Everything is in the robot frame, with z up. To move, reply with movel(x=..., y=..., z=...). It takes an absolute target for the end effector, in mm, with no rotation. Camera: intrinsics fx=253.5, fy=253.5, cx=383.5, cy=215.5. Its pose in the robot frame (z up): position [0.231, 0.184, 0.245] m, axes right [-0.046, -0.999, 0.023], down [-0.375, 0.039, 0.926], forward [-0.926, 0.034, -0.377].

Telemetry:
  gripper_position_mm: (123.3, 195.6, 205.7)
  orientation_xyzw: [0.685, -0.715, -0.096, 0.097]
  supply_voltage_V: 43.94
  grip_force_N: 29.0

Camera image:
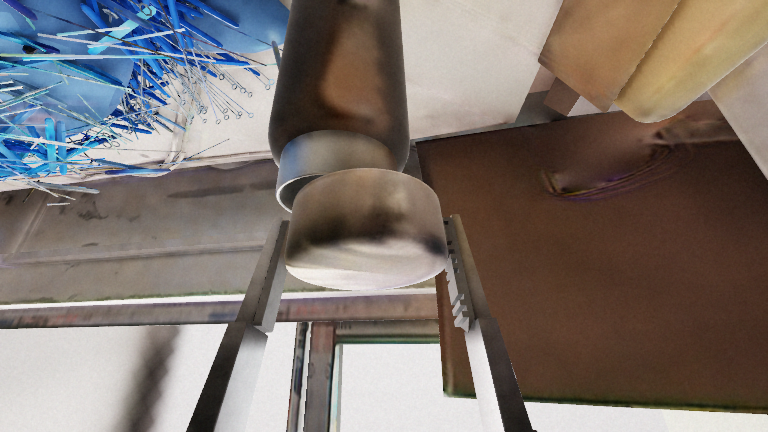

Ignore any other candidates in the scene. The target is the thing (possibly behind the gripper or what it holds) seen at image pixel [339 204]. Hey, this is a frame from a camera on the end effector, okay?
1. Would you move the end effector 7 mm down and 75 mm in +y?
movel(x=123.3, y=270.6, z=198.7)
